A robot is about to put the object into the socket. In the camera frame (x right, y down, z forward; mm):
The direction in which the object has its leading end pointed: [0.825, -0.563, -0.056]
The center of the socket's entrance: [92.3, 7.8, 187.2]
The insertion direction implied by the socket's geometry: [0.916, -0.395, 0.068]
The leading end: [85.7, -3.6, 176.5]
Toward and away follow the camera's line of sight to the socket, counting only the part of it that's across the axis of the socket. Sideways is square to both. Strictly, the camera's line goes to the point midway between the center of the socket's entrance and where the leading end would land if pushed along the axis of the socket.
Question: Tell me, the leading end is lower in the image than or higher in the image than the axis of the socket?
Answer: Higher
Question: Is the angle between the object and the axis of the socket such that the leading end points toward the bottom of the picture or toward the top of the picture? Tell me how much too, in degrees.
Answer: 9° up
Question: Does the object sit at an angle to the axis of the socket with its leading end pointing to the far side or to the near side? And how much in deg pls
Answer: 9° to the near side
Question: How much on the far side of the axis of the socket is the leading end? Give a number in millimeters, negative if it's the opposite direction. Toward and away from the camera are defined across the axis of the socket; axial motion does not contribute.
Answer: -13
